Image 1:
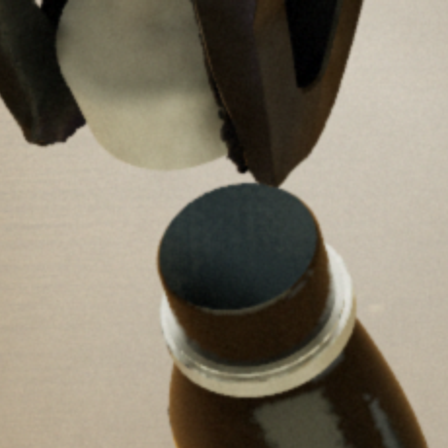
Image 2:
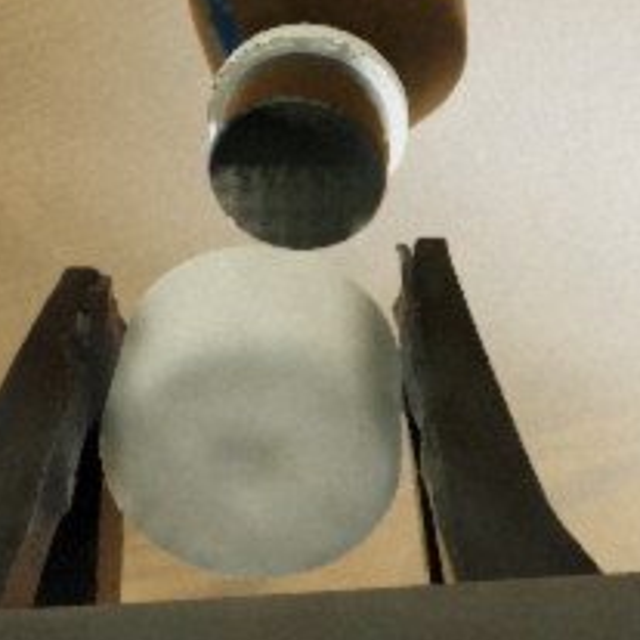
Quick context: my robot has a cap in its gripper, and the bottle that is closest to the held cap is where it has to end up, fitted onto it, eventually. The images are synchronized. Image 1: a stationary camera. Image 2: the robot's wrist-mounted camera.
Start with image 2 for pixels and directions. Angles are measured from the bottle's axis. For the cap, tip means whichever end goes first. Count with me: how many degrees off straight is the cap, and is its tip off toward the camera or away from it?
5.5 degrees, away from the camera.
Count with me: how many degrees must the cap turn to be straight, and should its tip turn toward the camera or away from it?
5.5 degrees, toward the camera.
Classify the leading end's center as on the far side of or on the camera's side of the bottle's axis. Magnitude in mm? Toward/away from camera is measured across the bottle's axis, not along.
0.2 mm to the far side
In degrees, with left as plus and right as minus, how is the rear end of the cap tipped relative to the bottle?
-2.3°
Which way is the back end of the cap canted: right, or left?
It's canted right.
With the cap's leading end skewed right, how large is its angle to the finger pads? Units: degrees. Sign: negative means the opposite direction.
2.3
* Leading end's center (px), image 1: x=187, y=83
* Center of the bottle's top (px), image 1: x=237, y=245
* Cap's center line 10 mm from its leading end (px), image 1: x=166, y=41
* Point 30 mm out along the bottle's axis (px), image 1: x=197, y=119
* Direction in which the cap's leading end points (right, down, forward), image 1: [0.31, 0.54, 0.78]
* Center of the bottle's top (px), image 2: x=296, y=178
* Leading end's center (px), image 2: x=260, y=367
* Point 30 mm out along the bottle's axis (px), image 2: x=268, y=319
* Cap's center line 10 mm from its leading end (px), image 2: x=252, y=427
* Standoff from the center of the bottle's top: 37.6 mm
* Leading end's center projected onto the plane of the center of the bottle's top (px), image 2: x=297, y=179
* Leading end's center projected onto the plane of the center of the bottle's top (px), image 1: x=237, y=244
